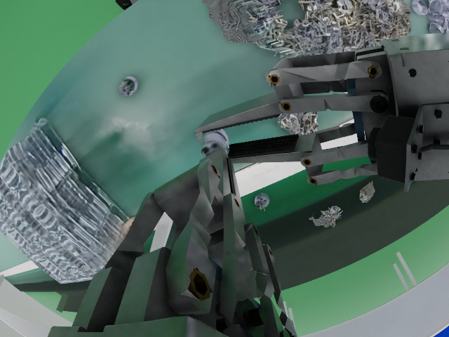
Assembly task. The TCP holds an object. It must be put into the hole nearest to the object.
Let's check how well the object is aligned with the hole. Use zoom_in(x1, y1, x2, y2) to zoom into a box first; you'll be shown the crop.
zoom_in(180, 100, 280, 200)
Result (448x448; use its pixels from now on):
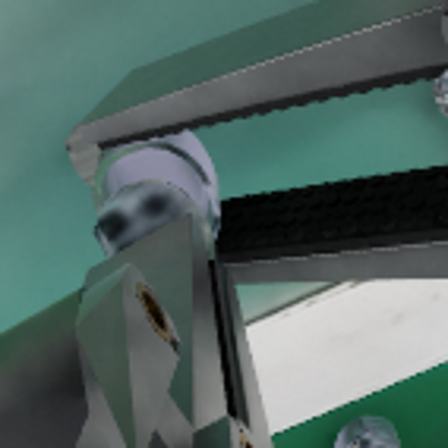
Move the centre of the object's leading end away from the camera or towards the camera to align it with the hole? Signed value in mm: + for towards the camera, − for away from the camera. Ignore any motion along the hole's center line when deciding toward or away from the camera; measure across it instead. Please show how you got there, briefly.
Leading end at (156, 238), hole at (157, 206)
Gap along the axis ≈ 6.8 mm
Pushed straight in, it lands at (157, 222)
Its miss has a component of 16.3 px away from the camera
Scale that way ≈ 4.63 px/mm
Offset = 16.3 / 4.63 = 3.5 mm
Final answer: 3.5
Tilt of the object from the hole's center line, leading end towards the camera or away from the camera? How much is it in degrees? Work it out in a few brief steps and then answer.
If it were straight, the object would be seen about 28° from end-on
It's seen about 21° from end-on
Its tail end leans 28 - 21 = 7° towards the camera, so its leading end points away from the camera
Final answer: Away, 7 degrees
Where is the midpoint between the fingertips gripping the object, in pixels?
(160, 282)
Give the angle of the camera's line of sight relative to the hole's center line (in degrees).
26 degrees
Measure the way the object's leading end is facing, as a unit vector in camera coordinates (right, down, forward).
[-0.03, -0.42, 0.91]
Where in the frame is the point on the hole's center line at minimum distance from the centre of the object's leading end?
(156, 222)
